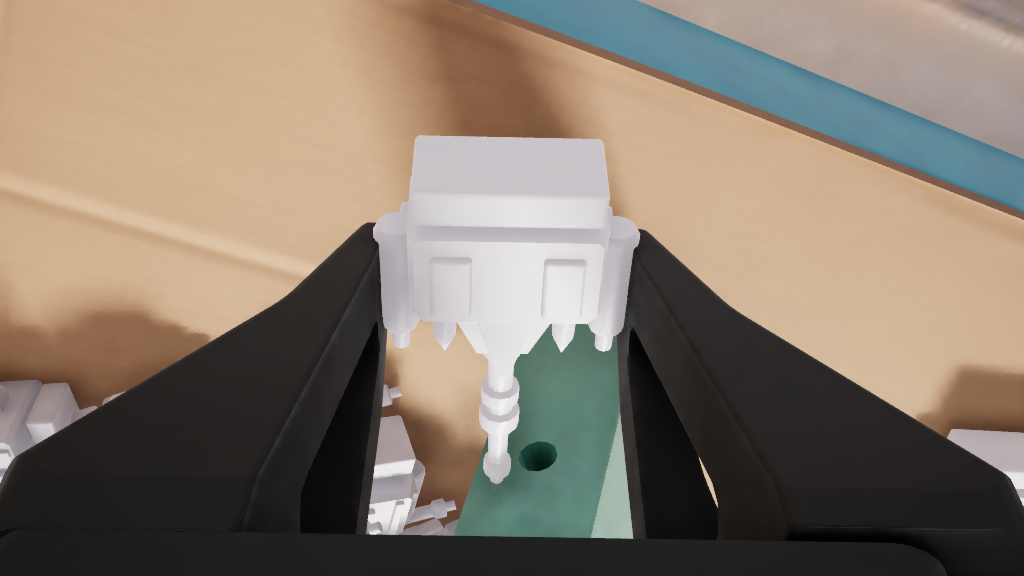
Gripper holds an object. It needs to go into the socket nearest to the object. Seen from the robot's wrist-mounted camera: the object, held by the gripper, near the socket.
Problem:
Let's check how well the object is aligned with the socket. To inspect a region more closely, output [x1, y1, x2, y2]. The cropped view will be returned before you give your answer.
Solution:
[390, 336, 630, 576]
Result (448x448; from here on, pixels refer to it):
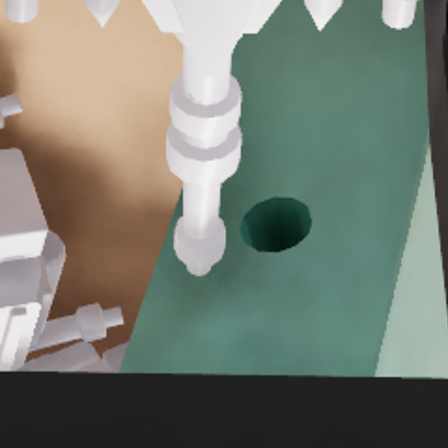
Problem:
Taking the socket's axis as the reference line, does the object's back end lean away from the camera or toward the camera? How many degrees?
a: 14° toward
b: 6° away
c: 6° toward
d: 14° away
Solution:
c
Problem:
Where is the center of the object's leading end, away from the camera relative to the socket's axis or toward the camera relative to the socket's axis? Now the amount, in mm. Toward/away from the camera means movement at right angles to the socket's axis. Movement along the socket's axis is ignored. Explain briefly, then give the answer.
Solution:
Leading end at (198, 265), socket at (276, 224)
Gap along the axis ≈ 3.1 mm
Pushed straight in, it lands at (206, 288)
Its miss has a component of 41.7 px toward the camera
Scale that way ≈ 8.23 px/mm
Offset = 41.7 / 8.23 = 5.1 mm
Answer: toward, 5.1 mm
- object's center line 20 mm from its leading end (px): (204, 112)
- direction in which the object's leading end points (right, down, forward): [-0.03, 0.74, 0.67]
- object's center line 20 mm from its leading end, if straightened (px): (148, 105)
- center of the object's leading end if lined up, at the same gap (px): (269, 200)
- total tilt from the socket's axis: 14°
